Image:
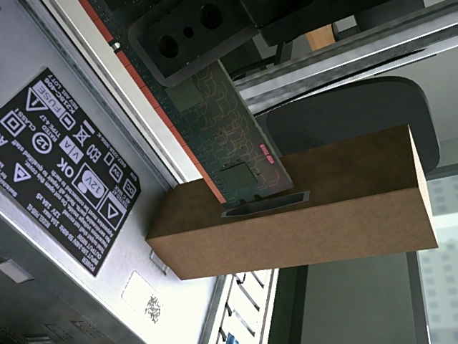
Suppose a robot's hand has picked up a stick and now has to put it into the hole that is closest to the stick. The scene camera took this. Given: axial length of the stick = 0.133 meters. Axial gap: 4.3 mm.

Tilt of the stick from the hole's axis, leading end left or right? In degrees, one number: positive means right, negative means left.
1
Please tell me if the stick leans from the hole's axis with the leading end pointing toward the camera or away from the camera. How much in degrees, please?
toward, 10 degrees
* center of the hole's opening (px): (263,205)
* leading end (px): (258,197)
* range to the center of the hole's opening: 15.7 cm
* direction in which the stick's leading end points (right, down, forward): [0.52, 0.78, 0.36]
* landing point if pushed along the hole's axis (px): (263,205)
